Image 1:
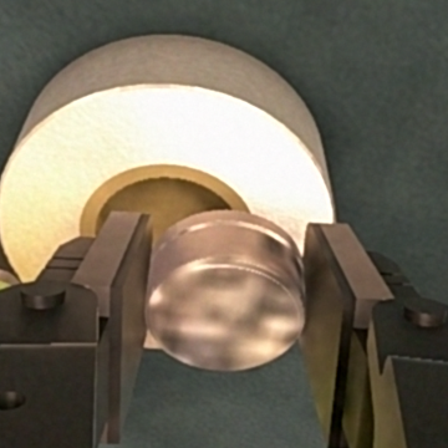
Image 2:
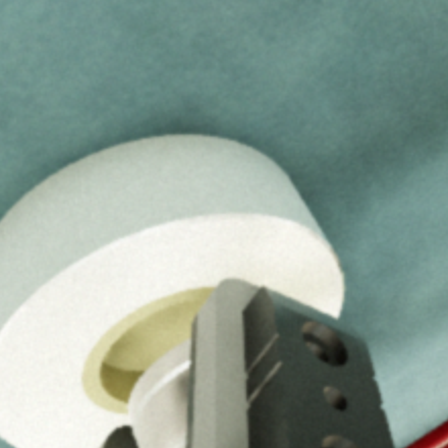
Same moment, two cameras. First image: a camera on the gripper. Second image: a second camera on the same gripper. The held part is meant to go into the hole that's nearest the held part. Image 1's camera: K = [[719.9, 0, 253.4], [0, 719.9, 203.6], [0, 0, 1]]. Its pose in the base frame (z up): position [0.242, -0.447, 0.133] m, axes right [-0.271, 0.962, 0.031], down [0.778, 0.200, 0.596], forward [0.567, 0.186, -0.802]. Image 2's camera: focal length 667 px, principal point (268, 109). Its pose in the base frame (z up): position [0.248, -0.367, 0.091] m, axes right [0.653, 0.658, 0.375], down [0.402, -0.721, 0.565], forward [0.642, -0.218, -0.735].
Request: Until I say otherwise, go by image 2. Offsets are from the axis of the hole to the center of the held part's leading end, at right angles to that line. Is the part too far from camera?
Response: No

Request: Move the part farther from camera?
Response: Yes

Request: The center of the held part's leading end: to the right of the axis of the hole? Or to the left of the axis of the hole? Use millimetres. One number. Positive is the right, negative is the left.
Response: 4.2

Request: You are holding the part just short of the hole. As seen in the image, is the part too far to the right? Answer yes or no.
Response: Yes

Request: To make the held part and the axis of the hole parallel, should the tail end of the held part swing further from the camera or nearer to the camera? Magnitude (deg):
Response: Nearer, 1°
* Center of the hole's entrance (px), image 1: (168, 236)
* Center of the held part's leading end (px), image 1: (226, 270)
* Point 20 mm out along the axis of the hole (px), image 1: (161, 308)
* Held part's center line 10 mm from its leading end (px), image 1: (225, 310)
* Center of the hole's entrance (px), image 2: (180, 354)
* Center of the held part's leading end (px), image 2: (217, 380)
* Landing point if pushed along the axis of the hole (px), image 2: (191, 309)
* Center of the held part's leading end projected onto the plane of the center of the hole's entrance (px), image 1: (226, 223)

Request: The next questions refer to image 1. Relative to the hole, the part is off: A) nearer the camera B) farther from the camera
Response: A
